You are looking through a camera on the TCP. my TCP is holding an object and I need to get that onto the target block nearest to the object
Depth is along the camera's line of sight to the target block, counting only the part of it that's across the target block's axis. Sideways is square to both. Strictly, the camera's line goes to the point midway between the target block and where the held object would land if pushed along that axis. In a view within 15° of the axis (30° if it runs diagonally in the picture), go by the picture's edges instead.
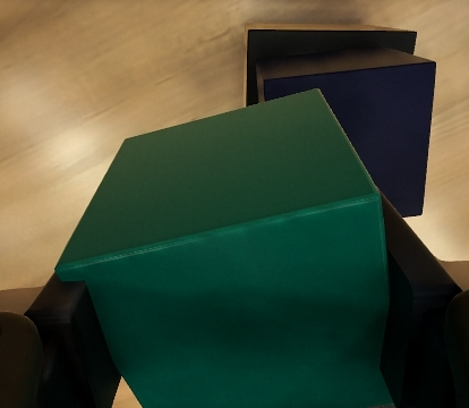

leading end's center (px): (245, 198)
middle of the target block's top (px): (349, 153)
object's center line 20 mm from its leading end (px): (248, 249)
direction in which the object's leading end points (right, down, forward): [-0.02, -0.53, 0.85]
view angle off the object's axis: 31°
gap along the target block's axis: 29.3 mm
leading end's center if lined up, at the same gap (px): (378, 191)
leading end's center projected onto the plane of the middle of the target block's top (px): (243, 159)
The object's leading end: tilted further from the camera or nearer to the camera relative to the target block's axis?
nearer
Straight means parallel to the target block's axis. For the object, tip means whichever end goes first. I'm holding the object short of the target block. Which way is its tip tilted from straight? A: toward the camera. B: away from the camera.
A
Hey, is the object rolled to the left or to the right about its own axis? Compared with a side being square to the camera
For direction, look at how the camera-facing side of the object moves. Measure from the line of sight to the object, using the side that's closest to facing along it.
left
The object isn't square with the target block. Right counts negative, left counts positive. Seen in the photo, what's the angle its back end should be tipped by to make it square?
-3°
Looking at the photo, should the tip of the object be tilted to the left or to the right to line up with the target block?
To the left.
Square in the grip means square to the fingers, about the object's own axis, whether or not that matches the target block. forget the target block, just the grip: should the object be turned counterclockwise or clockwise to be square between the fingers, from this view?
clockwise
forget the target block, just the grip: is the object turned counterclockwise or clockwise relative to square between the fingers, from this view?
counterclockwise
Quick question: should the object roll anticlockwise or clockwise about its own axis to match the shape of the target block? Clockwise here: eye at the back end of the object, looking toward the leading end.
clockwise
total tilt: 7°
